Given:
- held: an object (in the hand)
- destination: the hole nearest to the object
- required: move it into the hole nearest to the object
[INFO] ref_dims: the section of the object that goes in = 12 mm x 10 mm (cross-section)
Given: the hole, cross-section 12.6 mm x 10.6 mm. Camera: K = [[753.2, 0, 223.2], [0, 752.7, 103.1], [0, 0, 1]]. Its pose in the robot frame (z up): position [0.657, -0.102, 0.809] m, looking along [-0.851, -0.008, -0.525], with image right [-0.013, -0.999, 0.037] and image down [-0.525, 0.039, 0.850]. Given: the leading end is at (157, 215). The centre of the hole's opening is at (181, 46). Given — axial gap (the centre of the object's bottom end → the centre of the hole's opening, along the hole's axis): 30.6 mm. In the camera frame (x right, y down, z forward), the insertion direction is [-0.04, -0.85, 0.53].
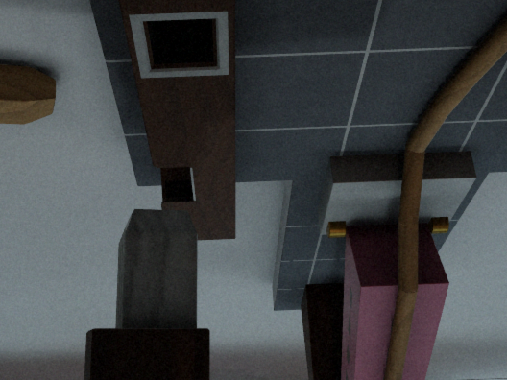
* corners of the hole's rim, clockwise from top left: (143, 23), (214, 20), (216, 67), (151, 70)
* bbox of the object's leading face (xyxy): [124, 208, 192, 221]
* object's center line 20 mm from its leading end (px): (153, 360)
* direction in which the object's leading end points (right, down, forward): [0.00, -0.95, 0.30]
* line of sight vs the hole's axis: 54°
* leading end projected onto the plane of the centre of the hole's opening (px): (158, 45)
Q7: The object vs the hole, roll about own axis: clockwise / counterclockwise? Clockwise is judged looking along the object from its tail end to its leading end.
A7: clockwise
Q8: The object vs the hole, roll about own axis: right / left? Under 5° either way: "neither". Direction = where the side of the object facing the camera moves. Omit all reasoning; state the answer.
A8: right
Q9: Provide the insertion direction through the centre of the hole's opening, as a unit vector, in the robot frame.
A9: [0.00, 0.00, -1.00]
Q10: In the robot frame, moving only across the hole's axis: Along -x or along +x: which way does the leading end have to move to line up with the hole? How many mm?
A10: -x, 0.6 mm
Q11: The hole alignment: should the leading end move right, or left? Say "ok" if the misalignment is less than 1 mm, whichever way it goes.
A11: right
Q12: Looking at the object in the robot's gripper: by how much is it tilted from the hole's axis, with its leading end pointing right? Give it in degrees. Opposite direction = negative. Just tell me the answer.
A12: +1
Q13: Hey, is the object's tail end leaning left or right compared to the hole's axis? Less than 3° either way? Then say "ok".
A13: ok
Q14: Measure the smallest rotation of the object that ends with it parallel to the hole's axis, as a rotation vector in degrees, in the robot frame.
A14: [2, 14, 0]
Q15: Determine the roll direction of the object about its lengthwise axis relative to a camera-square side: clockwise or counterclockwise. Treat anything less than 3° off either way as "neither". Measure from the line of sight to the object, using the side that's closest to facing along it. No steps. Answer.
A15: clockwise
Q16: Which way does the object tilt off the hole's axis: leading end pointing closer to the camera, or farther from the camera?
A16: closer
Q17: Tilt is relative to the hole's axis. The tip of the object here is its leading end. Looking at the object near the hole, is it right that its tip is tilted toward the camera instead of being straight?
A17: Yes
